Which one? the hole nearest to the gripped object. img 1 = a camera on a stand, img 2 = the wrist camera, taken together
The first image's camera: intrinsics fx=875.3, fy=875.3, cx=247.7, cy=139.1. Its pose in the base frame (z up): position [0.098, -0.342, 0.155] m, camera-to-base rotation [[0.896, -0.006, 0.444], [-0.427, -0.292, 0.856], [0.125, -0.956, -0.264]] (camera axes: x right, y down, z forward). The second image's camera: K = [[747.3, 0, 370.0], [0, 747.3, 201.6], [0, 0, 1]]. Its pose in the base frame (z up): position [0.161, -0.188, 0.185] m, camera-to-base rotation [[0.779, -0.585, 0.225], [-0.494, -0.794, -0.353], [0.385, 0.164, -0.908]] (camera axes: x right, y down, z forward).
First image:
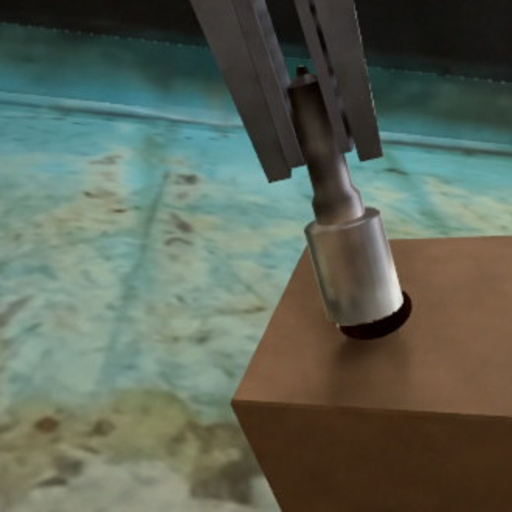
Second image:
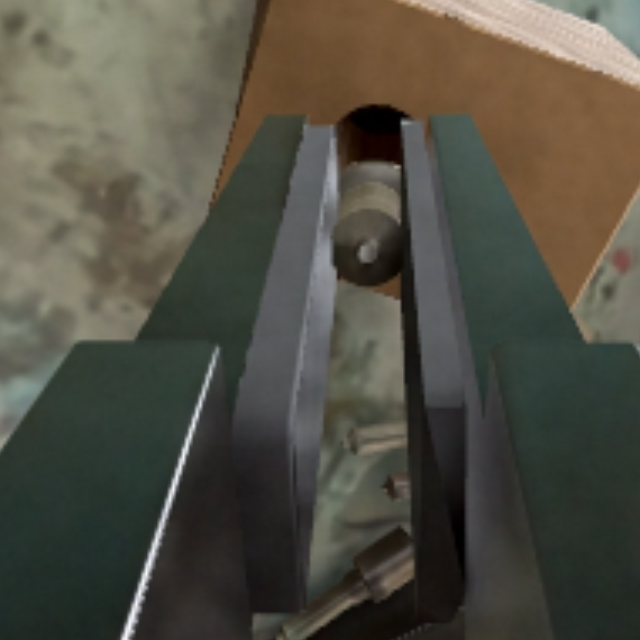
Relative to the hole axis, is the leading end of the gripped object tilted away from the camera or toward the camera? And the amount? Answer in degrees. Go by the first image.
20 degrees toward
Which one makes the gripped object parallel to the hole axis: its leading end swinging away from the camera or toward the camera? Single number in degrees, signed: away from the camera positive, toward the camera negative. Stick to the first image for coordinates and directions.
20
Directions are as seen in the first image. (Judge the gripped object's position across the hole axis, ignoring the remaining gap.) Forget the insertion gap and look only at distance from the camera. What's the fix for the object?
Move it away from the camera.
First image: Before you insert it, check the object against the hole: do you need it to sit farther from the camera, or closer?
Farther
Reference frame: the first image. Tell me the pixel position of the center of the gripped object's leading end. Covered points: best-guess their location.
[365, 310]
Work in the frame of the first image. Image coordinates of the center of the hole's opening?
[373, 311]
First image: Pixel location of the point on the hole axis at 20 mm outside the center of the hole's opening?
[343, 227]
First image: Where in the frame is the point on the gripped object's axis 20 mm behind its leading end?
[337, 203]
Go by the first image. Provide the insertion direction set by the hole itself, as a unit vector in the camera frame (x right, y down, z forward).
[0.33, 0.83, 0.45]
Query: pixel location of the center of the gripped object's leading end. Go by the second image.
[372, 206]
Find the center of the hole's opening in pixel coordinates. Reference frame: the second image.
[377, 152]
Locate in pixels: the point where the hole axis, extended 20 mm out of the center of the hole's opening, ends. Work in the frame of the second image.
[371, 211]
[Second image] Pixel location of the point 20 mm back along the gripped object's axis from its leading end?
[371, 221]
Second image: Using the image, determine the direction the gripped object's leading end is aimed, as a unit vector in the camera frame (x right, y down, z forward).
[0.01, -0.08, 1.00]
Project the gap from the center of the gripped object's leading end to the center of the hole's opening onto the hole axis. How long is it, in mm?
5.8 mm
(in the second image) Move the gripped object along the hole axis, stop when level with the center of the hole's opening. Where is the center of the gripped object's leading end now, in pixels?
[374, 189]
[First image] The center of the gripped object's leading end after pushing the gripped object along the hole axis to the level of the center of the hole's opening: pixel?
[374, 334]
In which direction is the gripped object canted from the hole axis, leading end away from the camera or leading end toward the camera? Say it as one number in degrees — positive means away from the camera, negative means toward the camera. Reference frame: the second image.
21
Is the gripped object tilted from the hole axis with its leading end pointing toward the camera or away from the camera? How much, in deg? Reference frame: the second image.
21 degrees away
